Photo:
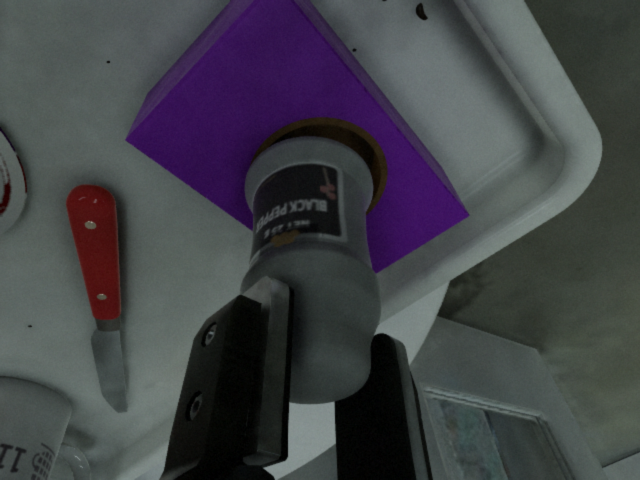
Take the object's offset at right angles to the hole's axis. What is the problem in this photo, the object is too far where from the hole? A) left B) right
A

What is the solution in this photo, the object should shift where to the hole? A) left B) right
B

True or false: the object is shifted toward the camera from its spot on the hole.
True

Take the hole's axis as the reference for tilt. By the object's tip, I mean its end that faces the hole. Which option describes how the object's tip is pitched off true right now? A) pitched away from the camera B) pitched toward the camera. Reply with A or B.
B

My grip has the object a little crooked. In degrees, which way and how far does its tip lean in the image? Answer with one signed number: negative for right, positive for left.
-4.7°

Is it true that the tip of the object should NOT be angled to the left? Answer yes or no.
no
